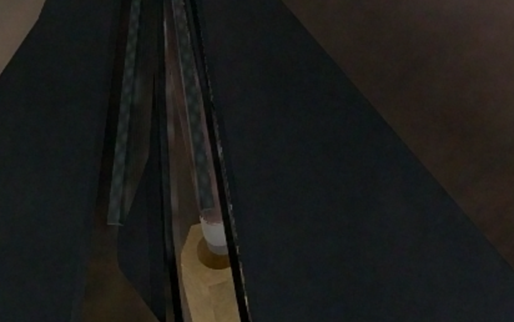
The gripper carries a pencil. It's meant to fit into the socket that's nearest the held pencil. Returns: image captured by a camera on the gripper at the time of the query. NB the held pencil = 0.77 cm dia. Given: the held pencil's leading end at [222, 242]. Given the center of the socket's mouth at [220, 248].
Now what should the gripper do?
Tilt the pencil's back end 9° to the far side, pivoting on its leading end. Then guide it straight in.
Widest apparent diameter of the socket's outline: 48 px
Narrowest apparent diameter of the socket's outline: 40 px
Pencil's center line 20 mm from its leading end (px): [214, 197]
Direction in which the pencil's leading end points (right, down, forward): [0.08, 0.69, 0.72]
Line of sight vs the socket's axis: 36°
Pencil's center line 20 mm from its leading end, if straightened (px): [211, 186]
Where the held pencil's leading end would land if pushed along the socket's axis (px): [223, 249]
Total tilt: 9°
